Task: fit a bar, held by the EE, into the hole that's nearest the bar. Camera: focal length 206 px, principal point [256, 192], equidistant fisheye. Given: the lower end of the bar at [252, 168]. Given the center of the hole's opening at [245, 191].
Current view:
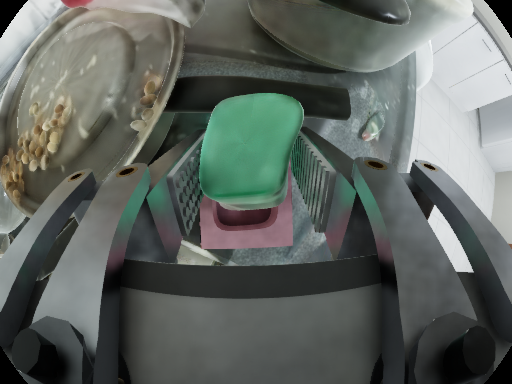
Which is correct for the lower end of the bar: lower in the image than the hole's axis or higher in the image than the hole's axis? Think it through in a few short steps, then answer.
Leading end at [252, 168], hole at [245, 191]
Gap along the axis ≈ 19.7 mm
Pushed straight in, it lands at [249, 172]
Its miss has a component of 19.0 px up in the image
Scale that way ≈ 1.52 px/mm
Offset = 19.0 / 1.52 = 12.5 mm
Answer: higher
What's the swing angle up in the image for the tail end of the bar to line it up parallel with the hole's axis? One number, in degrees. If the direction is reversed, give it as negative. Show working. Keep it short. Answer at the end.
Leading end at [252, 168]
30 mm back along its center line: [251, 152]
If it were straight, that would be at [257, 157]
The difference has a component of 4.8 px up in the image
At about 2.31 px/mm, that's 4.8 / 2.31 = 2.1 mm
Its tail end leans asin(2.1 / 30) = 4° that way, so its leading end points down in the image
Answer: -4
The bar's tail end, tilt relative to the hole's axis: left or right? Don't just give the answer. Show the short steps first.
Leading end at [252, 168]
30 mm back along its center line: [251, 152]
If it were straight, that would be at [257, 157]
The difference has a component of 6.4 px left
At about 2.38 px/mm, that's 6.4 / 2.38 = 2.7 mm
Its tail end leans asin(2.7 / 30) = 5° that way, so its leading end points right
Answer: left
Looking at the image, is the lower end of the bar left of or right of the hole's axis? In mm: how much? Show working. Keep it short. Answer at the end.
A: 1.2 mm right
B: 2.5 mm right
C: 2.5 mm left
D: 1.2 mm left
Leading end at [252, 168], hole at [245, 191]
Gap along the axis ≈ 19.7 mm
Pushed straight in, it lands at [249, 172]
Its miss has a component of 3.9 px right
Scale that way ≈ 1.53 px/mm
Offset = 3.9 / 1.53 = 2.5 mm
Answer: B
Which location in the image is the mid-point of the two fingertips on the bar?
[252, 149]
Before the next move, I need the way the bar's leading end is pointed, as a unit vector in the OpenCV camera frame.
[-0.01, 0.11, 0.99]
